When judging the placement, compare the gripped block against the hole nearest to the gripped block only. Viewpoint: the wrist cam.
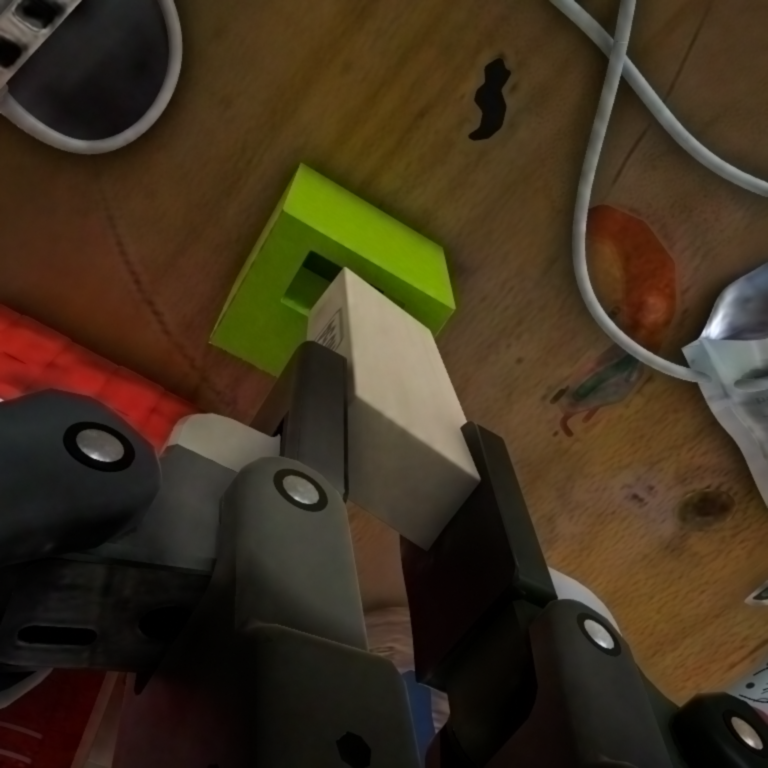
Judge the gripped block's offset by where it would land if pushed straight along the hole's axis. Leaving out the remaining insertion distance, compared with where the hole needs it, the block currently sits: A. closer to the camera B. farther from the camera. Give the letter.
A
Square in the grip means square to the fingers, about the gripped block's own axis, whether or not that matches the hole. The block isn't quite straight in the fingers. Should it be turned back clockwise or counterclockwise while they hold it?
It should be turned back counterclockwise, 7.1 degrees.
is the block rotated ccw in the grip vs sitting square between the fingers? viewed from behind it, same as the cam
no
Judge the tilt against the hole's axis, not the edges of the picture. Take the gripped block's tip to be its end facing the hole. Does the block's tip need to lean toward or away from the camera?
It needs to lean toward the camera.
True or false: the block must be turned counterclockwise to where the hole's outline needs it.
True
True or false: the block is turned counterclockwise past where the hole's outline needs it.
False
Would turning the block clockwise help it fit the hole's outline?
No.
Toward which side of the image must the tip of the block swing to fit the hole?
Right
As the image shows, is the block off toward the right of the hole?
Yes
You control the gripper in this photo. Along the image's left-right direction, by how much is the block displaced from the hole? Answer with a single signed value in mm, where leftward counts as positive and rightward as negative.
-7 mm
